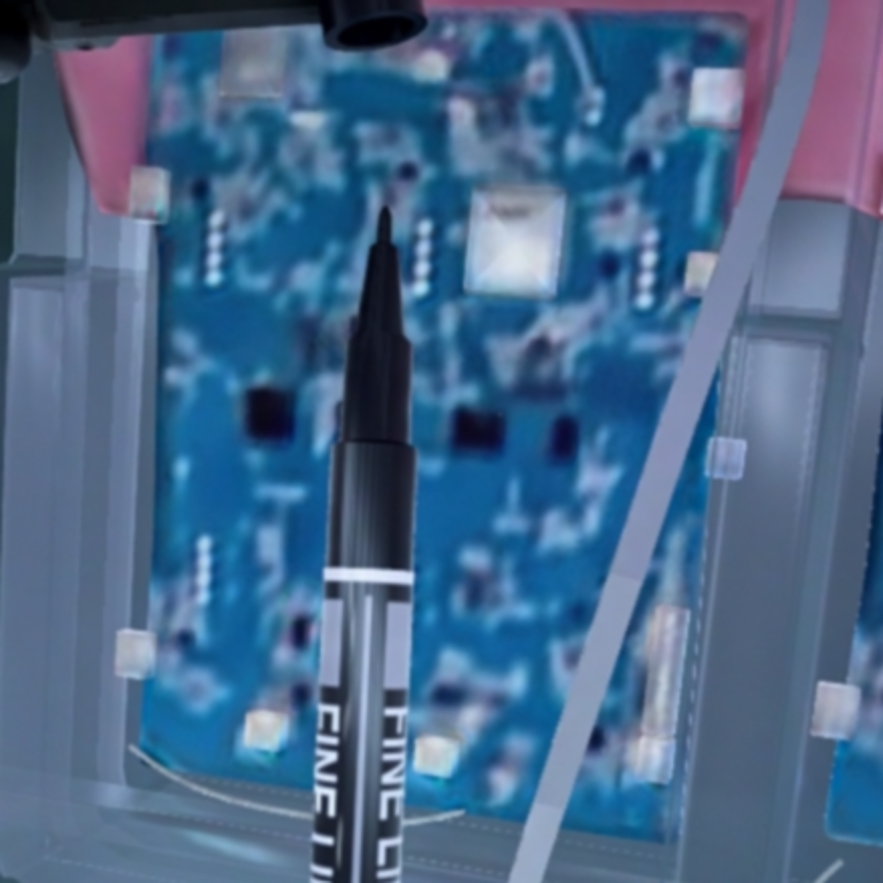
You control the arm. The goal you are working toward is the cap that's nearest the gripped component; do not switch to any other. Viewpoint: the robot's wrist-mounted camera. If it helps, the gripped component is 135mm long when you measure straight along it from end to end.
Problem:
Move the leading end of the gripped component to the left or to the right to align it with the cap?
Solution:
Right

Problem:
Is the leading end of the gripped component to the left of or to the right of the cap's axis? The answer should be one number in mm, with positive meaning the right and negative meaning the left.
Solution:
-2

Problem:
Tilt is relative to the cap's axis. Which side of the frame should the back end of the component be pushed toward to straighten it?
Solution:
Right

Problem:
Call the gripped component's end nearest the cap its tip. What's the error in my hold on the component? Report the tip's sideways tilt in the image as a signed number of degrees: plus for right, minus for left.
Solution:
12°

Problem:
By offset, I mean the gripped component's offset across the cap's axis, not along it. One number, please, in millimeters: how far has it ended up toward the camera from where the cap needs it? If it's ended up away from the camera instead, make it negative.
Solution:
-9 mm

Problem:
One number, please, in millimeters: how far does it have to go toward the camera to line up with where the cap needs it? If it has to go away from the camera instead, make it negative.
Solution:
+9 mm

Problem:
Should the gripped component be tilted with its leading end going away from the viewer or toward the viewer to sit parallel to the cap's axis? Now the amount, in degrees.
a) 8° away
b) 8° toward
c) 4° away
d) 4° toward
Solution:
d
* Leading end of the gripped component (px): (385, 206)
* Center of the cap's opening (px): (375, 31)
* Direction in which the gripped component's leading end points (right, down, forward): [0.05, -1.00, -0.02]

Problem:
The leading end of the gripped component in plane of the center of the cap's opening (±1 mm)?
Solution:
No
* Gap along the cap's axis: 16 mm
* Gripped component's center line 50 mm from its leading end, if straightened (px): (458, 654)
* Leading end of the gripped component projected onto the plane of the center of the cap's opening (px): (361, 61)
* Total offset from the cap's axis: 9 mm
